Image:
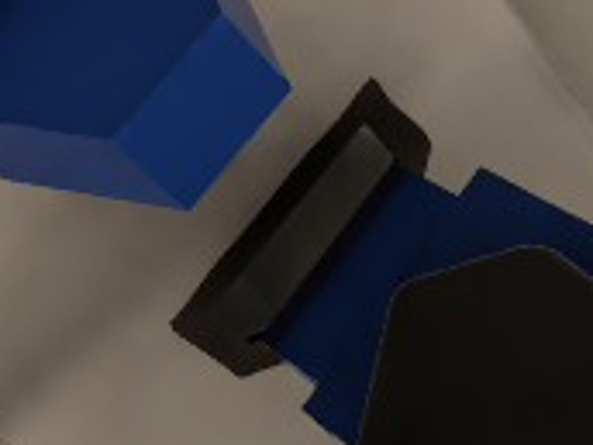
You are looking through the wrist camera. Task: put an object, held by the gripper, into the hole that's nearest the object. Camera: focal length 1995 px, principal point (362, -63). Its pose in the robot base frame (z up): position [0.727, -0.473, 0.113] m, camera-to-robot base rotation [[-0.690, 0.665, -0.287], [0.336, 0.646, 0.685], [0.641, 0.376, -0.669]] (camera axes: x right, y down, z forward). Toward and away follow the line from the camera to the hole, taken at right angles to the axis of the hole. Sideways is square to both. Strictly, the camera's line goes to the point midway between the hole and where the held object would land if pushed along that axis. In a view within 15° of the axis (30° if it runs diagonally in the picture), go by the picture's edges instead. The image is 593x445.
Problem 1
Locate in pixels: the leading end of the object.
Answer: (355, 275)
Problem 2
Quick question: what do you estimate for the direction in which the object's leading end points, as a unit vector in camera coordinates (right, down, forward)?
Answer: [-0.57, -0.22, 0.79]
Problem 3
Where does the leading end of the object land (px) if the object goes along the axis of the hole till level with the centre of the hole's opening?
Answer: (316, 245)
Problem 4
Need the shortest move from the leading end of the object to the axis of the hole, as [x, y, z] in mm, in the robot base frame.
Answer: [-0.3, 0.0, 0.0]
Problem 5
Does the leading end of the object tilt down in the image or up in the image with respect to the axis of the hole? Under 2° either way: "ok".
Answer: Down
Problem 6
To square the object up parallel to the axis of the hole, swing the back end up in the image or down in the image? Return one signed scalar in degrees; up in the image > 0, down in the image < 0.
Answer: -3
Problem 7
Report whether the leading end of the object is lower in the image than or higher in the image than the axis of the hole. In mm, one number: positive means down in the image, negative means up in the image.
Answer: 0.3
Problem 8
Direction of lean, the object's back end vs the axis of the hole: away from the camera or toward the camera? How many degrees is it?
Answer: Toward, 12°
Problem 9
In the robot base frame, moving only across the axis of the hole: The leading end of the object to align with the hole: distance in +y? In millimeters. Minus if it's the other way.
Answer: 0.0
